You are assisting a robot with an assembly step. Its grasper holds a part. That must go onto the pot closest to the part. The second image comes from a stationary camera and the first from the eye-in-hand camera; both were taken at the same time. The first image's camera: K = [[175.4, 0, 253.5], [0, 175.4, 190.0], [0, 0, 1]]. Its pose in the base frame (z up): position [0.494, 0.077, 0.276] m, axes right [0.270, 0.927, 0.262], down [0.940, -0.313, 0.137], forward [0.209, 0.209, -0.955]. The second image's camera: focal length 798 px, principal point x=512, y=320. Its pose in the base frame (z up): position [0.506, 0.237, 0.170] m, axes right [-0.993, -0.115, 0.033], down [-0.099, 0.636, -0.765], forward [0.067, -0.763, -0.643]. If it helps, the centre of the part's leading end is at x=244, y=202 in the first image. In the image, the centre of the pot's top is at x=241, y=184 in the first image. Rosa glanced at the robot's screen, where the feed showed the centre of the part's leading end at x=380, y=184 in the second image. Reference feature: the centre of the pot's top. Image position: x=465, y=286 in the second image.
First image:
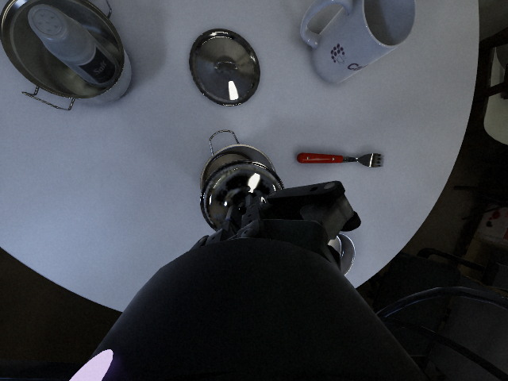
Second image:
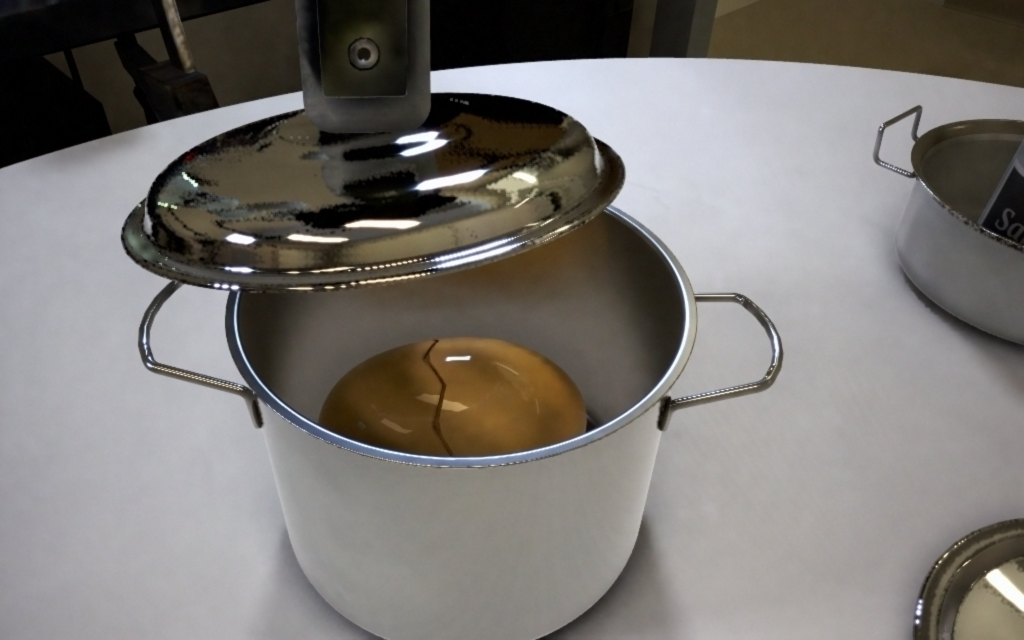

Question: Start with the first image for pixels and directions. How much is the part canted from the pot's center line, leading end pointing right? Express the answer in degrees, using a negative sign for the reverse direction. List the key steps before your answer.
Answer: Leading end at x=244, y=202
10 mm back along its center line: x=244, y=206
If it were straight, that would be at x=246, y=204
The difference has a component of 1.3 px left
At about 0.92 px/mm, that's 1.3 / 0.92 = 1.4 mm
Its back end leans asin(1.4 / 10) = 8° that way, so its leading end points right
Answer: 8

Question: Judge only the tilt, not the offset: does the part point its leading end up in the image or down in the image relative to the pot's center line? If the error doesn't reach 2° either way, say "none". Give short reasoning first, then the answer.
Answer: Leading end at x=244, y=202
10 mm back along its center line: x=244, y=206
If it were straight, that would be at x=246, y=204
The difference has a component of 1.7 px down in the image
At about 0.92 px/mm, that's 1.7 / 0.92 = 1.8 mm
Its back end leans asin(1.8 / 10) = 10° that way, so its leading end points up in the image
Answer: up

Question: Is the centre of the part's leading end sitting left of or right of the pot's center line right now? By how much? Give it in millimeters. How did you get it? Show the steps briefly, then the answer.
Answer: Leading end at x=244, y=202, pot at x=241, y=184
Gap along the axis ≈ 19.1 mm
Pushed straight on, it lands at x=240, y=199
Its miss has a component of 0.3 px left
Scale that way ≈ 0.81 px/mm
Offset = 0.3 / 0.81 = 0.4 mm
Answer: left, 0.4 mm

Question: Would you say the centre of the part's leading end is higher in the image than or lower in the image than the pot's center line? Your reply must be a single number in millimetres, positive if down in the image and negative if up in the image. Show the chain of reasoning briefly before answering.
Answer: Leading end at x=244, y=202, pot at x=241, y=184
Gap along the axis ≈ 19.1 mm
Pushed straight on, it lands at x=240, y=199
Its miss has a component of 15.0 px down in the image
Scale that way ≈ 0.82 px/mm
Offset = 15.0 / 0.82 = 18.3 mm
Answer: 18.3
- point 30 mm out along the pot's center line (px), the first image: x=246, y=187
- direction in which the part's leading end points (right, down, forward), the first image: [-0.12, -0.32, 0.94]
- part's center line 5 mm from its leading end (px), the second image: x=376, y=159
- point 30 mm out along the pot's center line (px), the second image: x=464, y=155
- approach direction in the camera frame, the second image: [-0.03, 0.77, 0.64]
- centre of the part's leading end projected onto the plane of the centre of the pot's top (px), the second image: x=387, y=263

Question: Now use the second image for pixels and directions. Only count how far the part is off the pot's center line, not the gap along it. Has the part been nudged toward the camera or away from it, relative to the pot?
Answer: Away from it

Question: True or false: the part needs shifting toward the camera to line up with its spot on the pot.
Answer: True

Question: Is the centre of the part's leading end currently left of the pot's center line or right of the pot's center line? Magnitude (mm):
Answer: left, 15.9 mm

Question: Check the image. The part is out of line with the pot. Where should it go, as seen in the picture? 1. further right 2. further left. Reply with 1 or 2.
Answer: 1
